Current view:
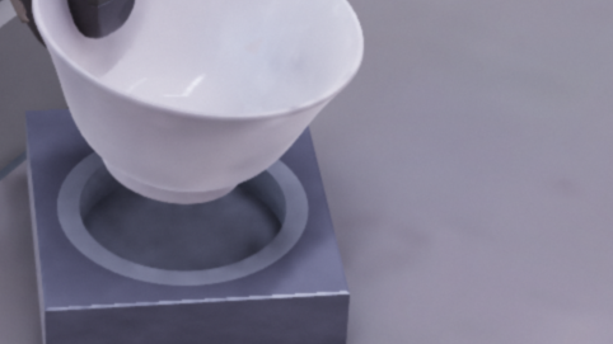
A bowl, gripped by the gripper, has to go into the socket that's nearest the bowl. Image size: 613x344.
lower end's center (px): [172, 159]
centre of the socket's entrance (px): [182, 204]
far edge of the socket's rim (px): [183, 143]
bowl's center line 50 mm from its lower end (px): [192, 55]
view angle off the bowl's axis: 53.5°
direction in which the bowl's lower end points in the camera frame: [-0.16, 0.79, 0.59]
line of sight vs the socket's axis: 51.9°
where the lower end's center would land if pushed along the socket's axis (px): [171, 225]
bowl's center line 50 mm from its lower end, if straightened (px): [174, 54]

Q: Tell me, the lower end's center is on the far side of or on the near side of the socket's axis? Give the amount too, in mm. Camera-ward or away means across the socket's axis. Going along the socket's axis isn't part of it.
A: near side, 13 mm

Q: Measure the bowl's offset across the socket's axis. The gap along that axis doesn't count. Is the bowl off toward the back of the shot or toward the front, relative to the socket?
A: Toward the front

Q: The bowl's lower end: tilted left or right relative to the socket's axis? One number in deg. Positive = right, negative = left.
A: -7.7

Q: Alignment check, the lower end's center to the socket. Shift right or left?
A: right

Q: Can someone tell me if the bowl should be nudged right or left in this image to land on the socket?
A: It should be nudged right.
